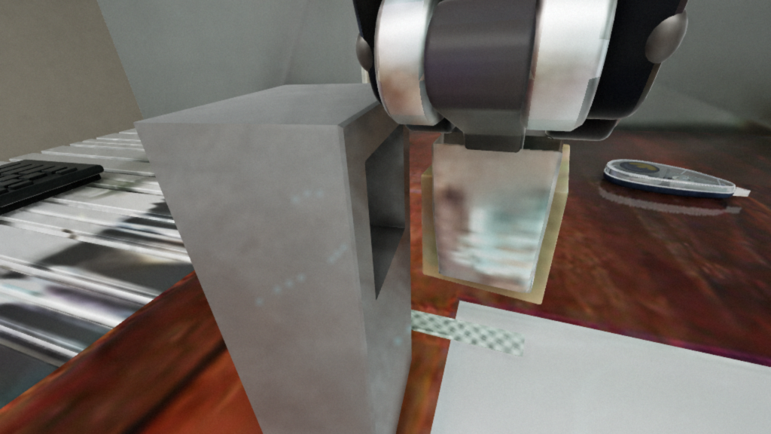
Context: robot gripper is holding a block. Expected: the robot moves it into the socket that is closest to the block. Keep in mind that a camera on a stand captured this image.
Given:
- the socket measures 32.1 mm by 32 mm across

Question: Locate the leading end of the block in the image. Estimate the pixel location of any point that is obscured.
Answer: (440, 202)
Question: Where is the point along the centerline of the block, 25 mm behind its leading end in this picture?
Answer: (534, 217)
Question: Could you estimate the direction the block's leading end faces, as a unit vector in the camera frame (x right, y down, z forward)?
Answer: [-0.89, -0.17, 0.42]
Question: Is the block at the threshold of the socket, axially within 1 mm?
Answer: No
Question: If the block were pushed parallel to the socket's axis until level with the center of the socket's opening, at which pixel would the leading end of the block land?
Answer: (405, 200)
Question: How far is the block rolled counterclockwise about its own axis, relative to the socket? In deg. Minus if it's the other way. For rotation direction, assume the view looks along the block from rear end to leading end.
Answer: +2.3
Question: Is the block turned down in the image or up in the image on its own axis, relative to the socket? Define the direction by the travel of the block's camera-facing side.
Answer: Down
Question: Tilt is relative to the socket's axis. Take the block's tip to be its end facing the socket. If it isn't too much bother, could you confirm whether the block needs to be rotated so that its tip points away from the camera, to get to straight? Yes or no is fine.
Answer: No
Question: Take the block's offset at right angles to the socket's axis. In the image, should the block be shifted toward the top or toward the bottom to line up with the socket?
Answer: Toward the bottom
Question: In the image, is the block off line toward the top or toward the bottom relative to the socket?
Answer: Toward the top
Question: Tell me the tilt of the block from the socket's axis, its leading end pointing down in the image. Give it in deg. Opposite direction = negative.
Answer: -4.9
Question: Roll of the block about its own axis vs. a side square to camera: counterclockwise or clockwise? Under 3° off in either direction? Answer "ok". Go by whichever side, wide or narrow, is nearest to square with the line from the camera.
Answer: Counterclockwise
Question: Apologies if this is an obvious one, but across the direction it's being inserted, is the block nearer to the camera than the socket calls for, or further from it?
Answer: further
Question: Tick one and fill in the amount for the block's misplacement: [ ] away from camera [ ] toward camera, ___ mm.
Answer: Away from camera, 19 mm
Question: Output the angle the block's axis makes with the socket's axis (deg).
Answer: 12.1°
